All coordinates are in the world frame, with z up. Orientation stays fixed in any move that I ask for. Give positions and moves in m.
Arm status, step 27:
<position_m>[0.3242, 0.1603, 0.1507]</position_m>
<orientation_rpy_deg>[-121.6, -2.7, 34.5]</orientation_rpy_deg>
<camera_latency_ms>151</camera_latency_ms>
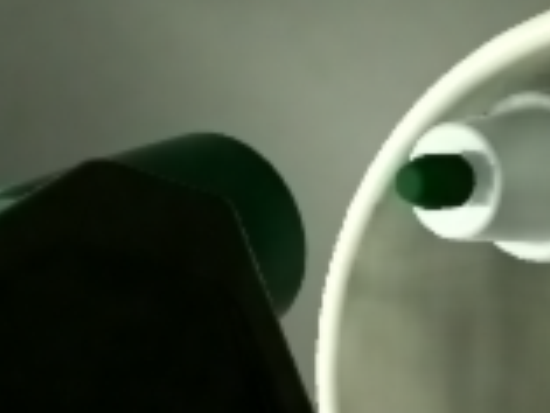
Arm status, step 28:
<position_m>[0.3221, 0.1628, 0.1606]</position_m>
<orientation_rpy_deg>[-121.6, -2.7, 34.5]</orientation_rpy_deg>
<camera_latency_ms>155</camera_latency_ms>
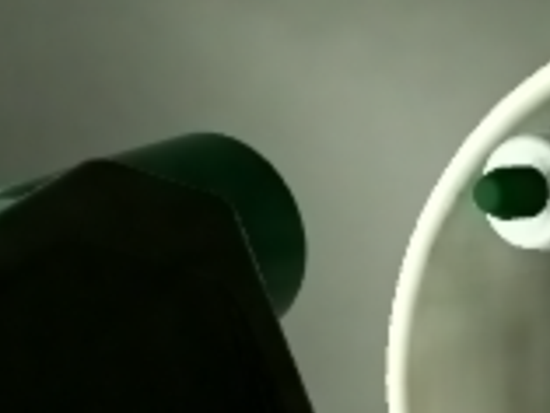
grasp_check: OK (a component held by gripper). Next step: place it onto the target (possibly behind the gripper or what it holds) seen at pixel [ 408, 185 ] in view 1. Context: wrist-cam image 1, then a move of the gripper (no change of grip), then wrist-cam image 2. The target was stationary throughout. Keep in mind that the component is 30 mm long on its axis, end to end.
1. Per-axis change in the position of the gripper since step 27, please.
[-0.0021, 0.0025, 0.0099]
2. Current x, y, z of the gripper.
[0.3221, 0.1628, 0.1606]
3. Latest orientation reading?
[-121.6, -2.7, 34.5]
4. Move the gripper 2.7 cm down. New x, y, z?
[0.3221, 0.1628, 0.1336]
